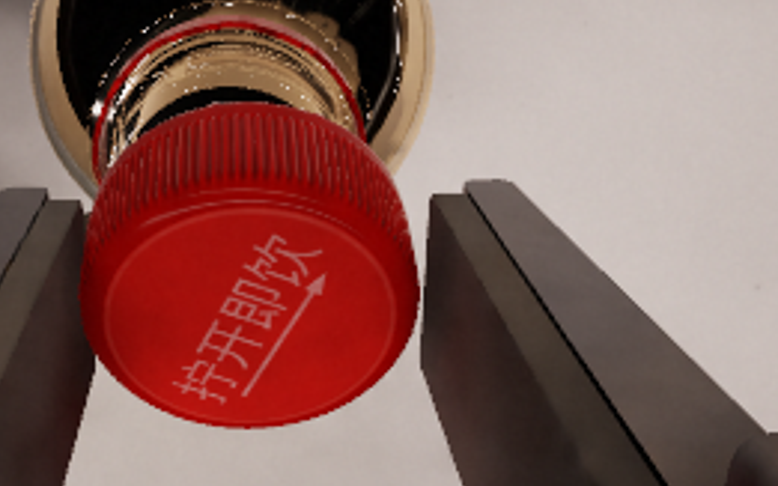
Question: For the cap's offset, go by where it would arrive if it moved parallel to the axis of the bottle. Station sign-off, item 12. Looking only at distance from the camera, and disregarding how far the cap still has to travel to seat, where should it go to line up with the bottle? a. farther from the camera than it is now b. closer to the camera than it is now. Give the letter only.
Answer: b
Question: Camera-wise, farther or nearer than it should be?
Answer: Farther
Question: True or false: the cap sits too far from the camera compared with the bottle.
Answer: True
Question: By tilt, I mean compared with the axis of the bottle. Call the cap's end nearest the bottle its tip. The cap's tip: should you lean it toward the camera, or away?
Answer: away
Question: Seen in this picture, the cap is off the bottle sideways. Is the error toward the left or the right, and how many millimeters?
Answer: Toward the right, 2 mm
